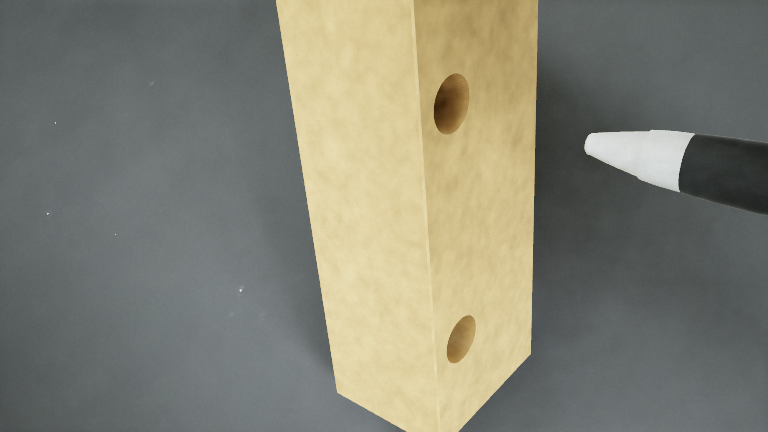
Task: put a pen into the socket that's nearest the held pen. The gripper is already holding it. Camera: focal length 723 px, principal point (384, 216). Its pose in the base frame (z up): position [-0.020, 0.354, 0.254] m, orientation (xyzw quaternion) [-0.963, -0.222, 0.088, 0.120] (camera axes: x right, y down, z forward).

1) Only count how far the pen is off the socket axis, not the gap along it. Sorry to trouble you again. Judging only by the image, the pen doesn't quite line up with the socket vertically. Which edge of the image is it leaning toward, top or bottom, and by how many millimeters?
Bottom, 1.8 mm
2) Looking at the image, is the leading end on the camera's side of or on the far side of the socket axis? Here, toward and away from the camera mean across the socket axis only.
Far side
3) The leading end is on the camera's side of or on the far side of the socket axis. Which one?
Far side
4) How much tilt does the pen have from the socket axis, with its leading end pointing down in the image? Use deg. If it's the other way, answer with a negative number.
1
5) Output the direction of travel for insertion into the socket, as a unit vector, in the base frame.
[-0.91, 0.00, -0.40]
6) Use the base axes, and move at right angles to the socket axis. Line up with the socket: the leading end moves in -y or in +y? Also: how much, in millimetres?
-y, 2.2 mm
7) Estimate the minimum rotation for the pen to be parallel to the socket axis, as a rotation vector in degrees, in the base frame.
[1, -1, -1]
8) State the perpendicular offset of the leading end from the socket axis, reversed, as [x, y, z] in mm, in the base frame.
[-3.6, -2.2, 8.1]
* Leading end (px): (588, 143)
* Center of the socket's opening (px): (452, 104)
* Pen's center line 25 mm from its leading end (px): (728, 171)
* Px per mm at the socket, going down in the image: 5.1
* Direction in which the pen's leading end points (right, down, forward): [-0.78, -0.25, 0.58]
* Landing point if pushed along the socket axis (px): (473, 117)
